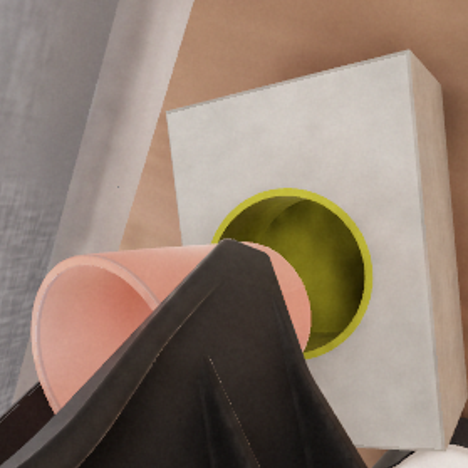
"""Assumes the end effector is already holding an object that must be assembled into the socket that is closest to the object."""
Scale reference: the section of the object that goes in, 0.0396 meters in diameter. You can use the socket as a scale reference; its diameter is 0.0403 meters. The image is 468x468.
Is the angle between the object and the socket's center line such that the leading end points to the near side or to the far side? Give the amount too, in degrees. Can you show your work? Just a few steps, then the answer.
If it were straight, the object would be seen about 24° from end-on
It's seen about 38° from end-on
Its rear end leans 38 - 24 = 14° to the far side, so its leading end points to the near side
Answer: near side, 14 degrees
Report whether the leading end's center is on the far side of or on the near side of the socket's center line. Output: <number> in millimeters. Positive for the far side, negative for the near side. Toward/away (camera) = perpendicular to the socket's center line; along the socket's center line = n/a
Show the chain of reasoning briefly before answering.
Leading end at (256, 307), socket at (283, 276)
Gap along the axis ≈ 6.7 mm
Pushed straight in, it lands at (266, 304)
Its miss has a component of 24.8 px to the far side
Scale that way ≈ 3.69 px/mm
Offset = 24.8 / 3.69 = 6.7 mm
Answer: 6.7
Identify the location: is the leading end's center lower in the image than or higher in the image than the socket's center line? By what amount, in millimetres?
lower, 5.2 mm
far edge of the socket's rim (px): (215, 299)
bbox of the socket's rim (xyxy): [212, 195, 364, 353]
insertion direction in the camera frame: [0.50, -0.14, 0.86]
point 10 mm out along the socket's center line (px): (268, 281)
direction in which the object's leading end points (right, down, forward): [0.66, -0.23, 0.72]
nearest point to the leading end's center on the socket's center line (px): (273, 279)
